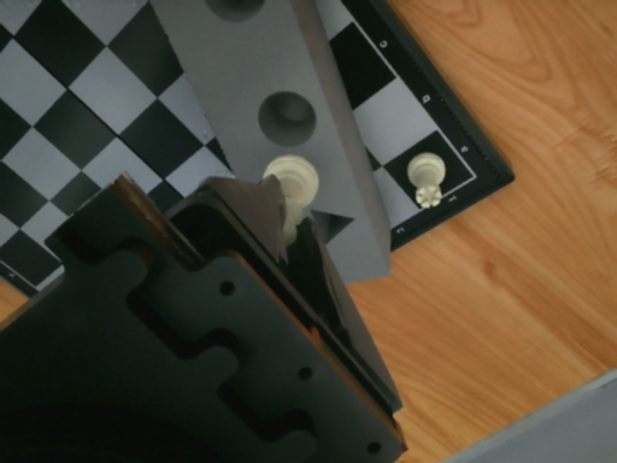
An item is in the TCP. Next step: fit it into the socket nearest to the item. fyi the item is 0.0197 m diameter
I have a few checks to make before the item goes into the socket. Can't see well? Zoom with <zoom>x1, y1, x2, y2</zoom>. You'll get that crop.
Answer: <zoom>200, 70, 360, 230</zoom>
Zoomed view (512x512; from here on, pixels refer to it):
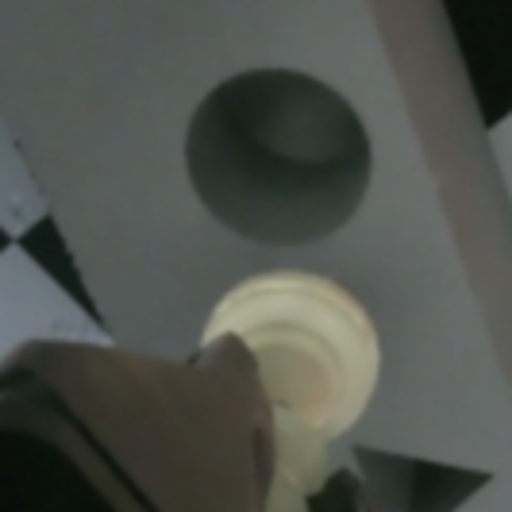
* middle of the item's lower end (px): [292, 351]
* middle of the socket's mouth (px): [278, 159]
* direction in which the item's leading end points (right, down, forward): [0.10, -0.50, 0.86]
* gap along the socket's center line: 30.4 mm
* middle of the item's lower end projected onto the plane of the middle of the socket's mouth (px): [328, 233]
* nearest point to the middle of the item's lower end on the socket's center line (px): [234, 270]
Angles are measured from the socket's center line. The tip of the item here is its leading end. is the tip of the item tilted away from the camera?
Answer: yes
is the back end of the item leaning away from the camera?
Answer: no
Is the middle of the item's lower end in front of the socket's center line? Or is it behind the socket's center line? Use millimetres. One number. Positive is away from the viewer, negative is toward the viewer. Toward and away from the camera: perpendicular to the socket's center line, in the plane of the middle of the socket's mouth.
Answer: 7.2
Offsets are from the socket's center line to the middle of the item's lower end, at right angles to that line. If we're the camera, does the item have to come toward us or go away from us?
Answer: toward us
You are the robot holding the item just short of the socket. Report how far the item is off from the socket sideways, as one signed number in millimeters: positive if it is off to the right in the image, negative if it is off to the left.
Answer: +8.9 mm
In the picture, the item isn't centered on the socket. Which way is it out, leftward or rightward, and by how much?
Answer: Rightward, 8.9 mm
